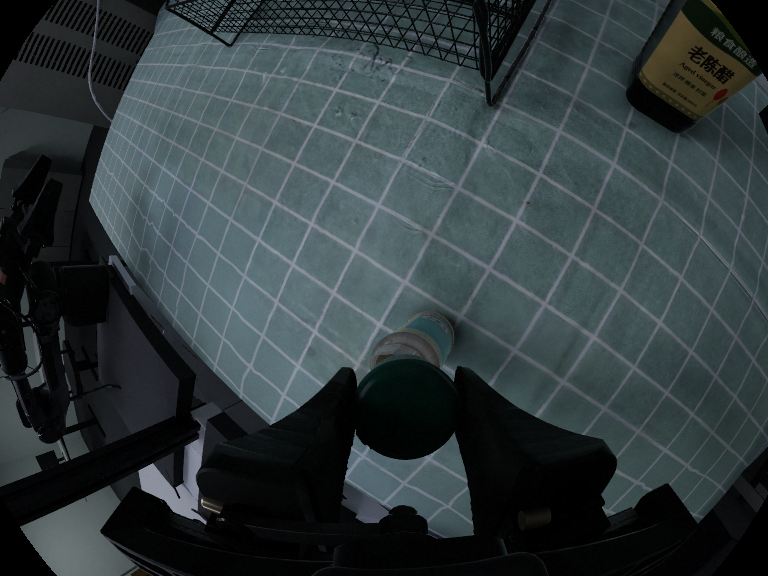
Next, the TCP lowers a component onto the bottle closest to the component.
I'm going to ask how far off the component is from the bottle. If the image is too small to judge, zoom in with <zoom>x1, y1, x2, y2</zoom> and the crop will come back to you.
<zoom>320, 290, 500, 470</zoom>
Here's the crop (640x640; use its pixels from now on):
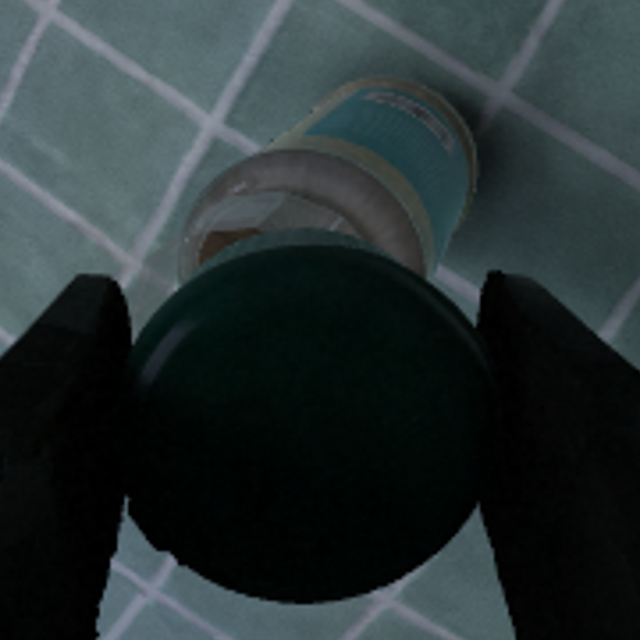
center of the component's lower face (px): (301, 370)
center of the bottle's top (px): (244, 338)
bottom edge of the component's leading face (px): (298, 501)
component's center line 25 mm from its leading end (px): (302, 455)
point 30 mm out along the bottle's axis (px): (148, 448)
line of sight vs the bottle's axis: 29°
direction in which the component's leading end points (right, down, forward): [0.07, 0.03, 1.00]
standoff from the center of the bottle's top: 8.1 mm
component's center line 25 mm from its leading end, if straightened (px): (230, 475)
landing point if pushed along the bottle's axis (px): (319, 343)

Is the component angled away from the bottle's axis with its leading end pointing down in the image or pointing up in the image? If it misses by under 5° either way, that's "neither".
down

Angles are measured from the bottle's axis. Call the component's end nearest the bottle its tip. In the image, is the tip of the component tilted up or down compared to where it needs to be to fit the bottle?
down
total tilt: 16°
